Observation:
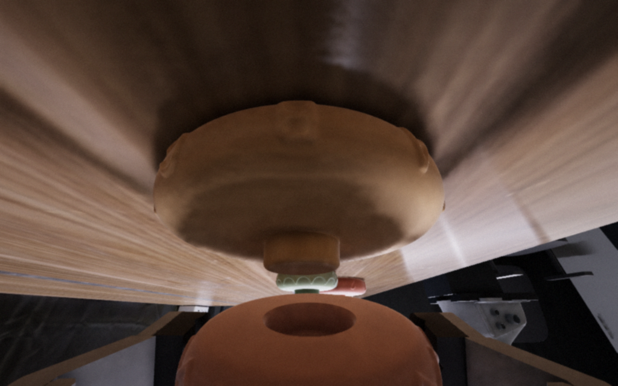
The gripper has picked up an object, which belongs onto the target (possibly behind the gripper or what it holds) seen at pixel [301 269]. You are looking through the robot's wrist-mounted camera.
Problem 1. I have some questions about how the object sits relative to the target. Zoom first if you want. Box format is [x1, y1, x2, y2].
[210, 46, 550, 386]
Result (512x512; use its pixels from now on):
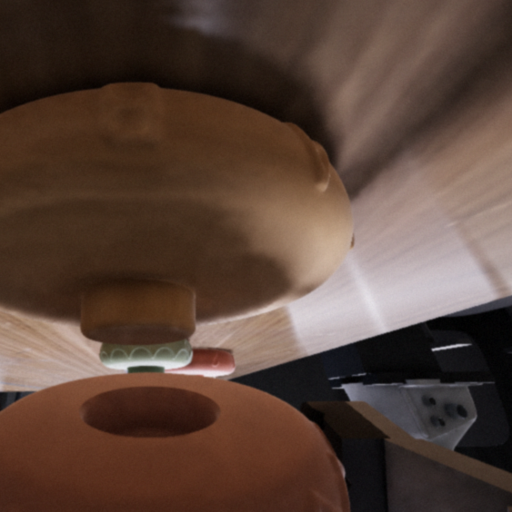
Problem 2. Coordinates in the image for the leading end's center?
[149, 406]
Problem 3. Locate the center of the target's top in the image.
[138, 336]
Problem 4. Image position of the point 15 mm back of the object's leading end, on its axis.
[149, 482]
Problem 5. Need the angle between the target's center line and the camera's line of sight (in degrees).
80°
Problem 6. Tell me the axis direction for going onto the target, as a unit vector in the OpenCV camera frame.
[-0.01, -0.86, 0.52]
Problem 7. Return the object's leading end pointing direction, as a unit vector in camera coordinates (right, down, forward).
[0.00, -0.97, 0.24]
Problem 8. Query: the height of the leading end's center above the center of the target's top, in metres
0.0134 m
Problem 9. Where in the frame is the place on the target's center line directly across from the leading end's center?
[137, 406]
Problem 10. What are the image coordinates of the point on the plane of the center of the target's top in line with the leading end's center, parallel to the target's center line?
[149, 345]
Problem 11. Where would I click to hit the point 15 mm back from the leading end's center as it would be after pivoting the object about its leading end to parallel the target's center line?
[150, 491]
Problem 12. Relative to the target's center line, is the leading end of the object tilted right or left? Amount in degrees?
0°
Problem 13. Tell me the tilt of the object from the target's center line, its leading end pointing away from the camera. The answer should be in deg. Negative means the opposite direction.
-17
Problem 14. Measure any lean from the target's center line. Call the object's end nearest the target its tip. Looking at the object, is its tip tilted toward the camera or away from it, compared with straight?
toward
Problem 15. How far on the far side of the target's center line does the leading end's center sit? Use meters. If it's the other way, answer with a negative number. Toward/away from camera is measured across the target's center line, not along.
0.0114
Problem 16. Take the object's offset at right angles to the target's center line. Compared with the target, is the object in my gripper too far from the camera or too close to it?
It's too far from the camera.
